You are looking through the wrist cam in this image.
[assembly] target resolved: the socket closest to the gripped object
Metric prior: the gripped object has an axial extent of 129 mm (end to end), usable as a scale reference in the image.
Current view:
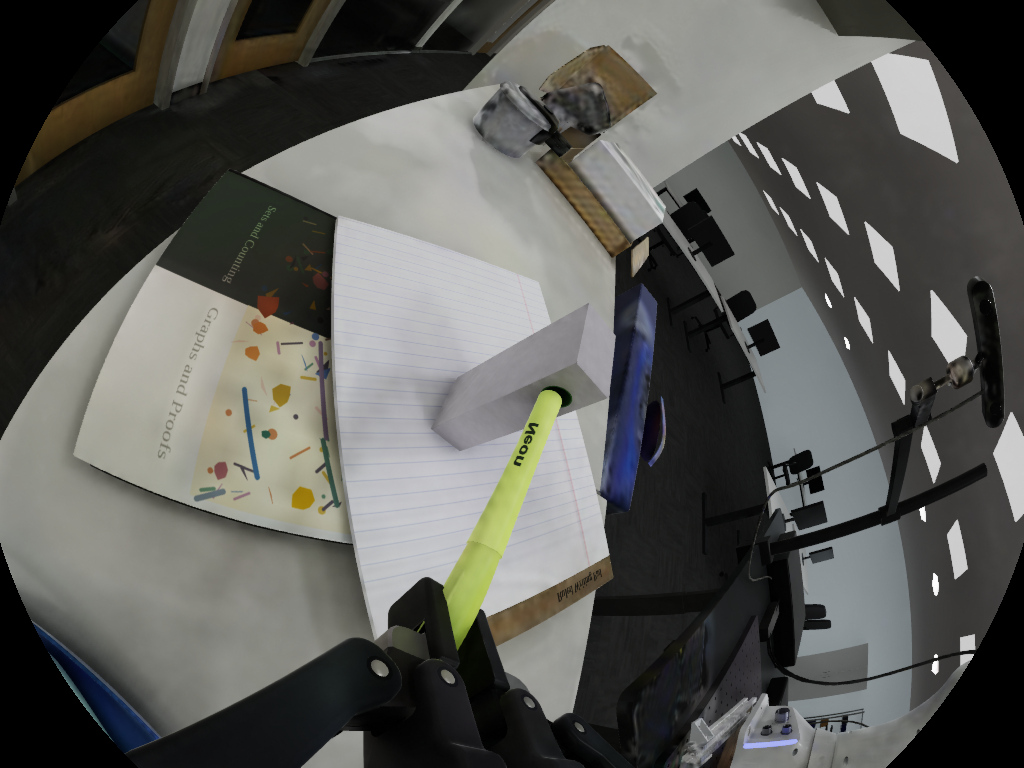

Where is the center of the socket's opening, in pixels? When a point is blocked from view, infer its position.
(556, 397)
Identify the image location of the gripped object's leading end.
(551, 396)
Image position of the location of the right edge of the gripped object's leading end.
(562, 400)
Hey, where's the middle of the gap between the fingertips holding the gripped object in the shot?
(434, 611)
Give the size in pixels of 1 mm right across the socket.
2.2
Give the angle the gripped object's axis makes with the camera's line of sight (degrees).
48.4°
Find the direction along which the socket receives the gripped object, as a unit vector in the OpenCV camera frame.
[0.27, -0.70, 0.66]
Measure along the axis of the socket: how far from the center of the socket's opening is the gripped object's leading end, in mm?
2.1 mm
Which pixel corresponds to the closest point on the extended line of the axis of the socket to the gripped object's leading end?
(555, 400)
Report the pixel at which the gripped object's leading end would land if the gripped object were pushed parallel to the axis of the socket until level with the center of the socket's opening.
(552, 393)
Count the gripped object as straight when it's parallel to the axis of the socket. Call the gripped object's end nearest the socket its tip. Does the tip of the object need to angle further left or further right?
Further left
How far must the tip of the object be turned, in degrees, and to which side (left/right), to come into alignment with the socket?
6.2 degrees, left
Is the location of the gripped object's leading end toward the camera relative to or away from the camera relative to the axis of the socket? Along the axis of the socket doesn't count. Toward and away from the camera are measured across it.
Toward
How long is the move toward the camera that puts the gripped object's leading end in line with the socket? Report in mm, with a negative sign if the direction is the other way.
-2.0
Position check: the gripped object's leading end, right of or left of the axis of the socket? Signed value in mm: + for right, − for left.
-2.1
